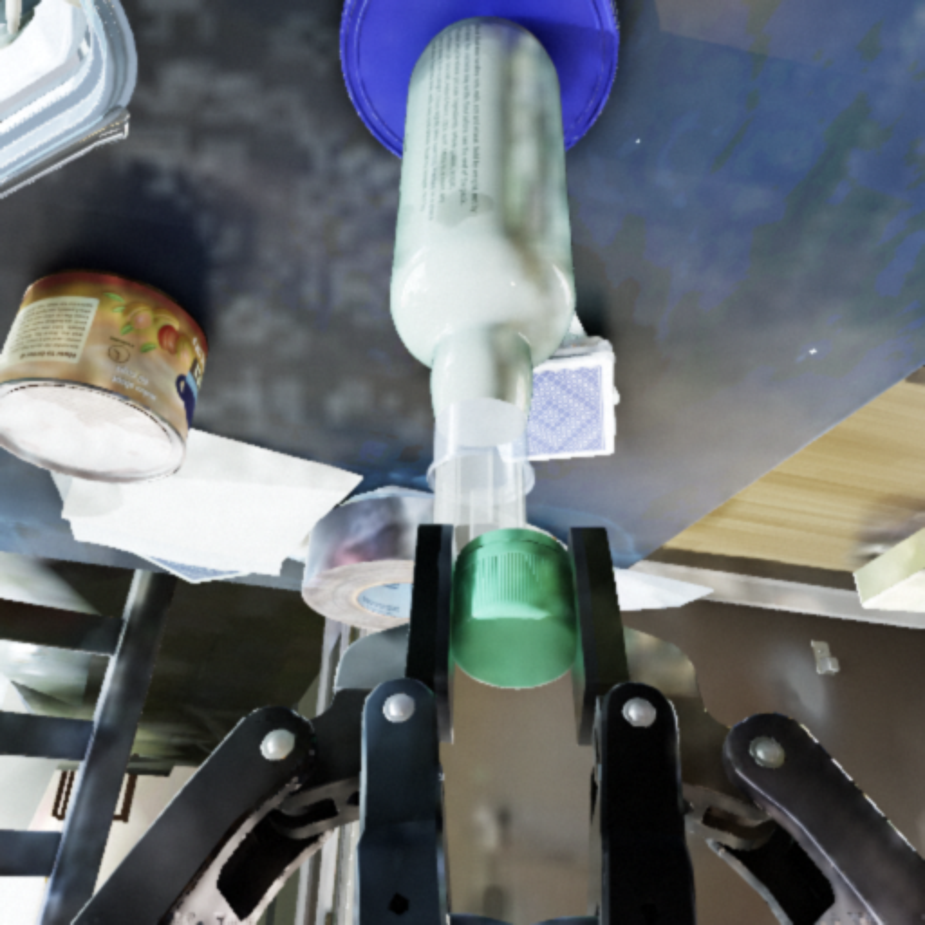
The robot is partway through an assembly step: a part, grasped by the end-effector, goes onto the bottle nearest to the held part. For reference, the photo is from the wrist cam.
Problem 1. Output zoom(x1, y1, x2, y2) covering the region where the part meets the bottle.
zoom(350, 440, 620, 710)
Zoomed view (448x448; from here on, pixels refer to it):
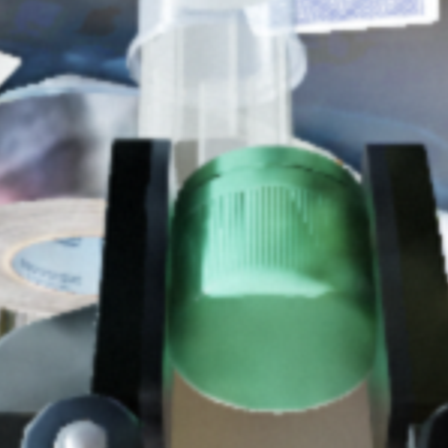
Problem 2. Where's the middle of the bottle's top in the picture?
(216, 166)
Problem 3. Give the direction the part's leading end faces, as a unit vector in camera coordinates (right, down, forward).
[0.03, -0.62, 0.78]
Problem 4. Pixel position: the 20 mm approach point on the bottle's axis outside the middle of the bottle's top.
(215, 315)
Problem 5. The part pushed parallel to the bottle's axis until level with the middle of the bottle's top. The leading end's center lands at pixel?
(270, 163)
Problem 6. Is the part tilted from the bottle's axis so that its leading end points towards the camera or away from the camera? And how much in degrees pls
away, 22°
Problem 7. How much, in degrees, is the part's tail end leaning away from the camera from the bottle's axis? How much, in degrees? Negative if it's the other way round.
-22
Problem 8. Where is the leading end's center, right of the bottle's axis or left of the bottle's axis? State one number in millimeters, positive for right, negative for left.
7.0
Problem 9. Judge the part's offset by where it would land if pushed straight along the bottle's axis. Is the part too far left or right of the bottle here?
right
